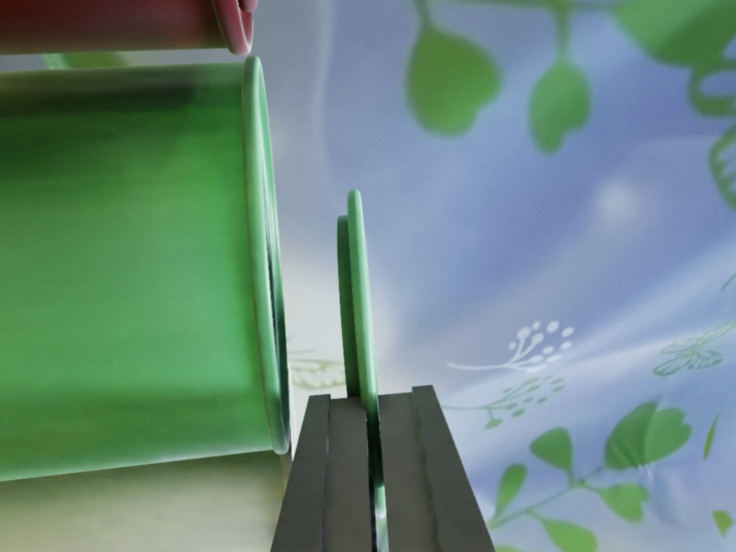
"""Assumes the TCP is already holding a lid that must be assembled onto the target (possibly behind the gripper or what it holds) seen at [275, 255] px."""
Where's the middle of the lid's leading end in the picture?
(350, 348)

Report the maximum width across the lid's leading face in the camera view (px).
275 px

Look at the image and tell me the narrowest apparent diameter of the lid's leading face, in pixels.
13 px

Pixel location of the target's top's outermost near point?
(265, 233)

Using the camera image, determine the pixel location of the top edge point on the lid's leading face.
(339, 216)

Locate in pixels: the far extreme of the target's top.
(281, 266)

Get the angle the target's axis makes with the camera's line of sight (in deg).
88 degrees

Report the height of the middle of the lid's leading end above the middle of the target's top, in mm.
18.8 mm

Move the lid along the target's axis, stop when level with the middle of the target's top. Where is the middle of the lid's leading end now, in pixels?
(283, 354)

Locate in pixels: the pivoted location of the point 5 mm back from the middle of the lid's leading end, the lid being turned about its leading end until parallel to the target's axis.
(368, 346)

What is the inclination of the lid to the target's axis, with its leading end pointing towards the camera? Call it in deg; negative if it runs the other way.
-7

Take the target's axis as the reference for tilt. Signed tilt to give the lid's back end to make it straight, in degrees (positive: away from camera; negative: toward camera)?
+7°

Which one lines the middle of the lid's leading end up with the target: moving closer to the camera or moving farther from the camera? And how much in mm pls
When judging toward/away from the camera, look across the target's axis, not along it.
Hard to tell from this view: probably between 8.0 mm closer and 6.0 mm farther. I'd look again from closer, or from another side.
